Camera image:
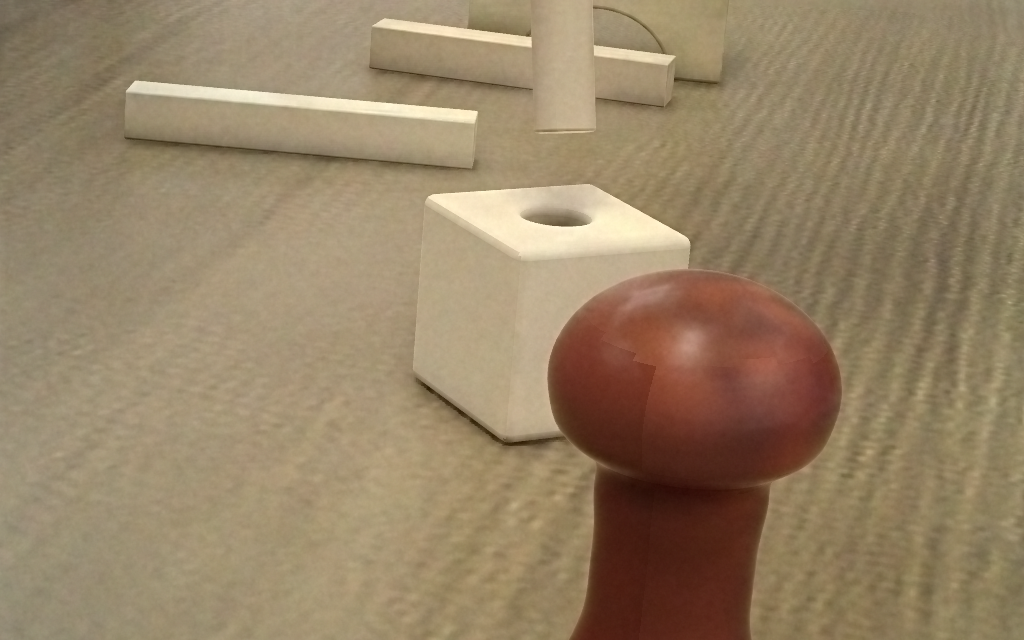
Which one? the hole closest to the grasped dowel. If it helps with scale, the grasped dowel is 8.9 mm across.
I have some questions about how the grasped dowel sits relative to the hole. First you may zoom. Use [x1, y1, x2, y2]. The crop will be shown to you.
[400, 0, 730, 330]
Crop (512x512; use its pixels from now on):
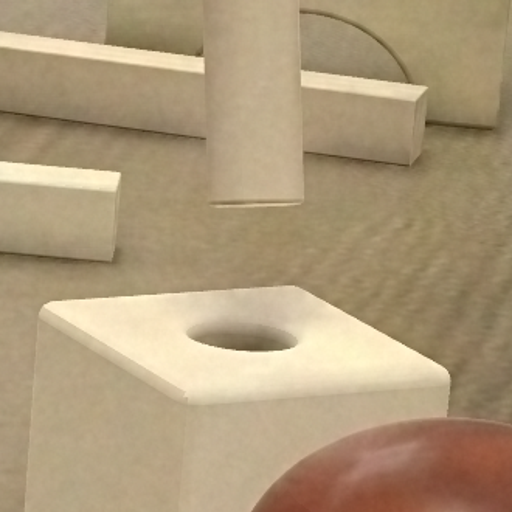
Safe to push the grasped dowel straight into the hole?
Not yet. Tilt the grasped dowel's rear end 7° right and 16° to the near side, pivoting on its bottom. Then slide it straight in.
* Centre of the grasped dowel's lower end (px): (255, 205)
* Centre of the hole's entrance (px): (242, 333)
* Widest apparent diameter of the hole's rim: 110 px
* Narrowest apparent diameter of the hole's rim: 30 px
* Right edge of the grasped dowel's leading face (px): (304, 204)
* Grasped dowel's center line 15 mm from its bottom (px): (251, 42)
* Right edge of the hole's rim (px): (297, 338)
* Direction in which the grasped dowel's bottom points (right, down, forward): [0.03, 1.00, 0.04]
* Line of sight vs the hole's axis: 74°
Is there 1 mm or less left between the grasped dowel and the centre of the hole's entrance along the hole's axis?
No
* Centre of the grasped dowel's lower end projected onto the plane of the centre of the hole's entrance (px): (244, 333)
